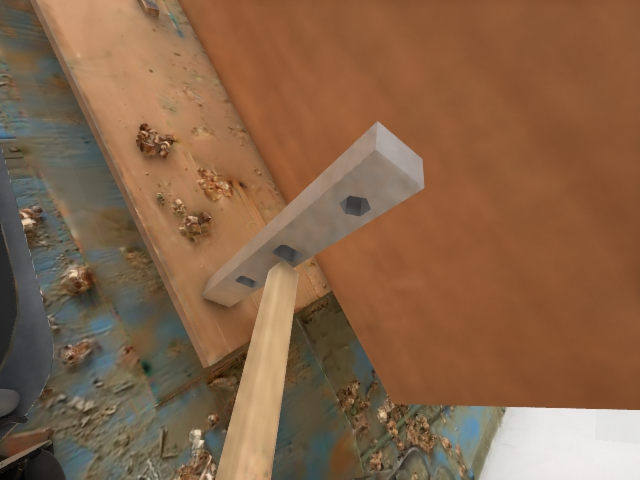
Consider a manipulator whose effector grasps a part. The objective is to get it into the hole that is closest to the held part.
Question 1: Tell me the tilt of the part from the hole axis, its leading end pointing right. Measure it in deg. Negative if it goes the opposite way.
-2
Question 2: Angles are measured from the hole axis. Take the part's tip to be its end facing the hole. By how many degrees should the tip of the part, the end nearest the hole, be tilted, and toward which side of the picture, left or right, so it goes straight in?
2° to the right
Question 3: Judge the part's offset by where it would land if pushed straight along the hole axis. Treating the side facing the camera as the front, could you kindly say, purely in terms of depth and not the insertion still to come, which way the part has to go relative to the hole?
Toward the front
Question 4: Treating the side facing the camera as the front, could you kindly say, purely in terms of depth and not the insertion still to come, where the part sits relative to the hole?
Behind it
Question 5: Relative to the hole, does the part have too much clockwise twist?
Yes.
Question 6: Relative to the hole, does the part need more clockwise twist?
No.
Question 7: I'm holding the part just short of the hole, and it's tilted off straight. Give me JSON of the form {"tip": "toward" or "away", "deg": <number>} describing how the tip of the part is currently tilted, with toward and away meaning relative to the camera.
{"tip": "away", "deg": 24}
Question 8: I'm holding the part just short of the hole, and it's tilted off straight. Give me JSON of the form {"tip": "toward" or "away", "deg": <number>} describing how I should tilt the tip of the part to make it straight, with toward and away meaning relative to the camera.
{"tip": "toward", "deg": 24}
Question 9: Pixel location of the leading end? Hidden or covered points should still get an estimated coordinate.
x=283, y=270
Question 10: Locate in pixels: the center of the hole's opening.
x=287, y=253
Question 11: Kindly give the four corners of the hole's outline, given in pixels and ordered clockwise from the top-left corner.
x=270, y=252, x=282, y=243, x=304, y=254, x=292, y=262
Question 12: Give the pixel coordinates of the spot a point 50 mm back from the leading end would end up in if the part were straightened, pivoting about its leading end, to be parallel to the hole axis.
x=267, y=333
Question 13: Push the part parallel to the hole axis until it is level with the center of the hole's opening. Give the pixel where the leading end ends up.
x=286, y=260
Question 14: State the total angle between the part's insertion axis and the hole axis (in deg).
25°
